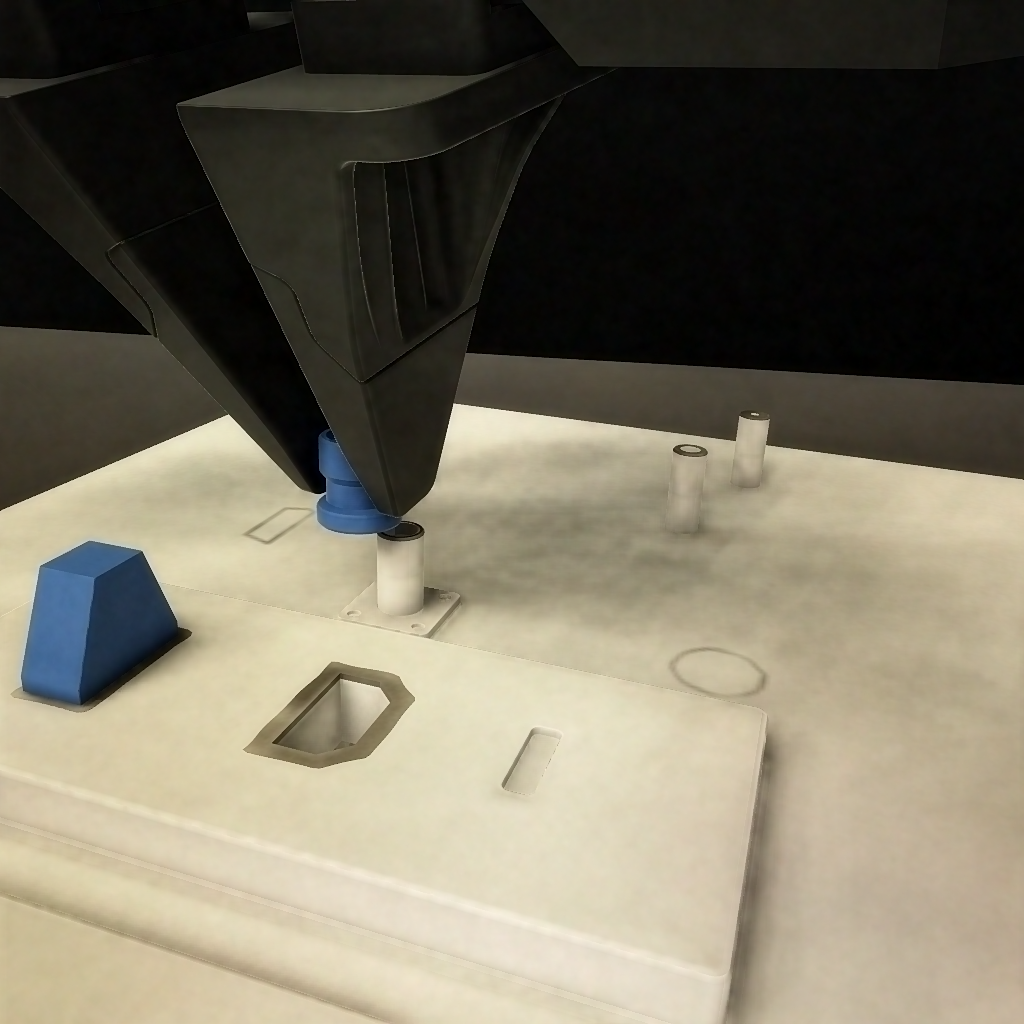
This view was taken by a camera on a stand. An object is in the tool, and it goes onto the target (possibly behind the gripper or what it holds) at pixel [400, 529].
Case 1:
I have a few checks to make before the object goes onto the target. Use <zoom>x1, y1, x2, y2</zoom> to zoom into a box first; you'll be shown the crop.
<zoom>270, 450, 460, 640</zoom>
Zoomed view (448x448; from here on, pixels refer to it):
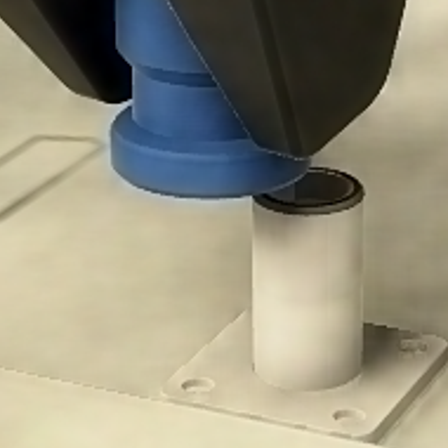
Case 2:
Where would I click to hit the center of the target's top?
(308, 186)
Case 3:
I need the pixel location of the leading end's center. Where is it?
(212, 165)
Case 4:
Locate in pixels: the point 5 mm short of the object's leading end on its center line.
(212, 99)
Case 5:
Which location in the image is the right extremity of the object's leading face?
(313, 164)
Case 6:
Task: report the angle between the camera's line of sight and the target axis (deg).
67
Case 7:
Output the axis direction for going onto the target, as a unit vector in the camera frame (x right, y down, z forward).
[-0.05, 0.93, 0.37]
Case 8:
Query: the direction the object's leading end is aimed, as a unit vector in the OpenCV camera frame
[-0.05, 0.94, 0.34]
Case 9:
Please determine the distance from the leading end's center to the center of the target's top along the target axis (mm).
3.1
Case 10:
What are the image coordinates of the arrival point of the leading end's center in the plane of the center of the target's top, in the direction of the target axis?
(213, 204)
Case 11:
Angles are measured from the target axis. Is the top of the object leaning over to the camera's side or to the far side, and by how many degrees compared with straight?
To the far side, 2 degrees.
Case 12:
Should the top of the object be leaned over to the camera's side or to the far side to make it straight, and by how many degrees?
To the camera's side, 2 degrees.
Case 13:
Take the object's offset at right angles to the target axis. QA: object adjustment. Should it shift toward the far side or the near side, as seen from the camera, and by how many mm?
Far side, 3.3 mm
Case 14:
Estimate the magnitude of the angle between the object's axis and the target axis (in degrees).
2
